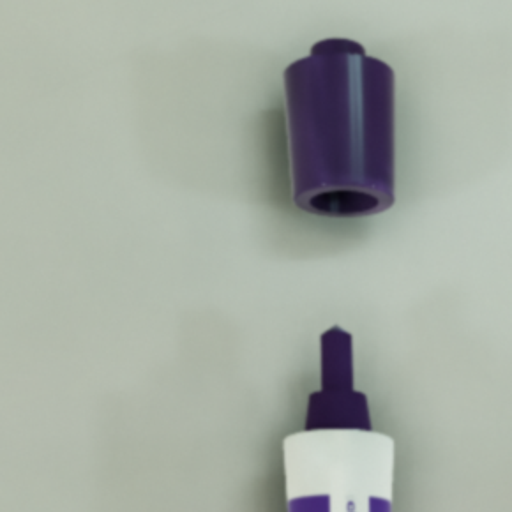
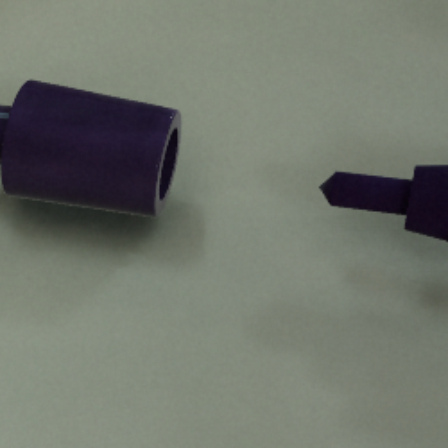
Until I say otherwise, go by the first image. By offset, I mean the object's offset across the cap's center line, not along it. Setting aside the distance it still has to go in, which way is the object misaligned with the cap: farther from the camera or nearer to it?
Nearer
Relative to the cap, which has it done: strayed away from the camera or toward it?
toward
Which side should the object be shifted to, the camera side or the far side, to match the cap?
The far side, 2.4 mm.
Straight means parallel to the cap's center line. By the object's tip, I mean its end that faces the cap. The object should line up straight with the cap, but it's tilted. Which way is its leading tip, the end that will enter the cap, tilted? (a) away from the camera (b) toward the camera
a
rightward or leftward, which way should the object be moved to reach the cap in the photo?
rightward
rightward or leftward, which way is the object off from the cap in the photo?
leftward
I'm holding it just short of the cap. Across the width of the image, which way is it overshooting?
To the left.
